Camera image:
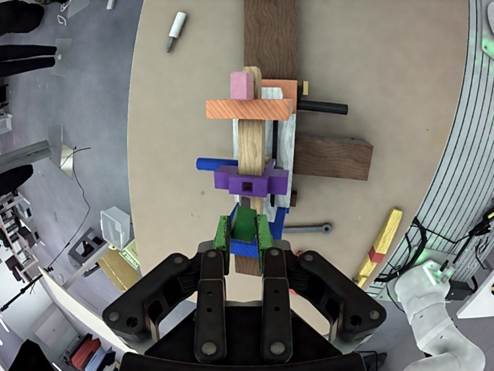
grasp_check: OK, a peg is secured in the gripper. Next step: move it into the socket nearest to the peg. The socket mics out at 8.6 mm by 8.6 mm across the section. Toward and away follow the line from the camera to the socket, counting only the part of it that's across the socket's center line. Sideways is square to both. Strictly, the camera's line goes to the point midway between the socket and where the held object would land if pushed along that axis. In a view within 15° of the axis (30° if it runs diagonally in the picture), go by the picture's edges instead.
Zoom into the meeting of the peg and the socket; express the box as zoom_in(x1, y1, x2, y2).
zoom_in(190, 150, 290, 250)
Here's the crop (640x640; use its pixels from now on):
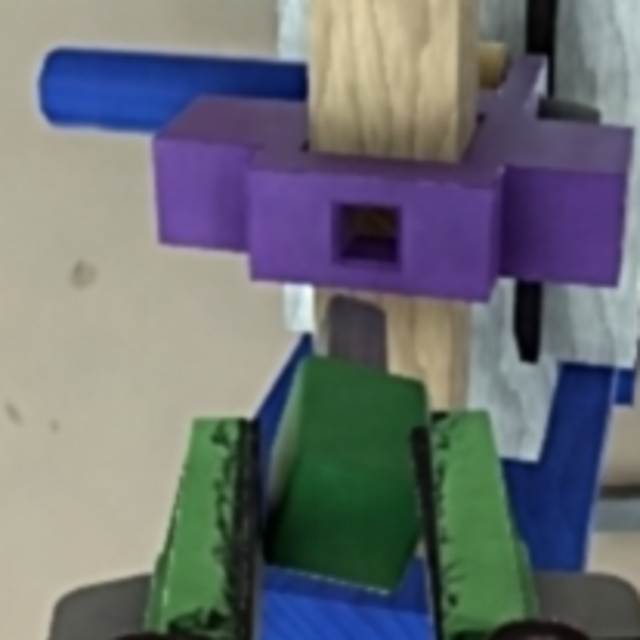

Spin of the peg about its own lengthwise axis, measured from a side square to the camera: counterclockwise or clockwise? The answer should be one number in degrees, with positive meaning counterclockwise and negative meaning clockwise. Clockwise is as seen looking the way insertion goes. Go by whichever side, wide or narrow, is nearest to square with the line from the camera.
-16

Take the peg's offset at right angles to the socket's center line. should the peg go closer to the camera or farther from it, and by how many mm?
closer to the camera, 6.9 mm

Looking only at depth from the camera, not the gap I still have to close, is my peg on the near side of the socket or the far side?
It's on the far side.

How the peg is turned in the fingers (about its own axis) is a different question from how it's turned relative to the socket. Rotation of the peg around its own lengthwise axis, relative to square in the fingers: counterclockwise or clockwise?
clockwise

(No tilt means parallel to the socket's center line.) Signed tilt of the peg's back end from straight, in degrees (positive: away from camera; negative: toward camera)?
-7°

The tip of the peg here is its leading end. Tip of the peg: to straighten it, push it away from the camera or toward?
Toward

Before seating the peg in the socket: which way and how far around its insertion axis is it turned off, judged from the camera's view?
clockwise 17°

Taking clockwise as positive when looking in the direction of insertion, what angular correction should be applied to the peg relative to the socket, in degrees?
-17°

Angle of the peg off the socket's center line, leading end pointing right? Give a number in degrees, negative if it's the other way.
-12

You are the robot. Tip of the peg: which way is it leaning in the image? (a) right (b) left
b

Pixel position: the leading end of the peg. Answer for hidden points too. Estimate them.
(350, 312)

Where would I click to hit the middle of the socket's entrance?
(366, 235)

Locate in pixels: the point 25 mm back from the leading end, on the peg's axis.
(349, 404)

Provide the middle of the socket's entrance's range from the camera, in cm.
20.0 cm

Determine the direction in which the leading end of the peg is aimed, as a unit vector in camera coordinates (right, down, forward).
[-0.01, -0.40, 0.92]

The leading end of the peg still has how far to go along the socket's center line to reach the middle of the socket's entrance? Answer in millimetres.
9.4 mm

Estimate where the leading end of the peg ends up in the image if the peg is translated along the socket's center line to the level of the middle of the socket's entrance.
(365, 283)
